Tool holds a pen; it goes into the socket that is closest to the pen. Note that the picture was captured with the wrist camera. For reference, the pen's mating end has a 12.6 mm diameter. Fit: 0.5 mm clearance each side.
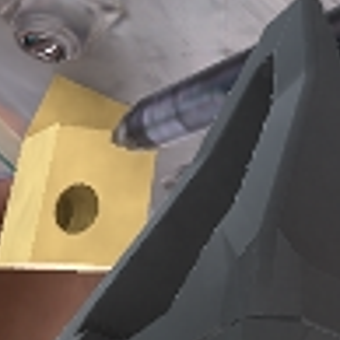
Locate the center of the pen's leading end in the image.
[114, 138]

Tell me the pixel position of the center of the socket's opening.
[77, 208]

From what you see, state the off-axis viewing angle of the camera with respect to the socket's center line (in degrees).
19°

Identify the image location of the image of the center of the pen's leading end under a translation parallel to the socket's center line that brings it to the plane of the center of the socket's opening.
[95, 146]

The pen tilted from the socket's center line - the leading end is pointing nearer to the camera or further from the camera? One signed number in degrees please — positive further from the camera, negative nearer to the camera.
0

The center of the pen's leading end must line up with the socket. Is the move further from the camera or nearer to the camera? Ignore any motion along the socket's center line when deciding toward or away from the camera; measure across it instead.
Nearer

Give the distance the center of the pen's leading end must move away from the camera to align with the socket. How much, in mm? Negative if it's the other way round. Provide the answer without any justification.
-8
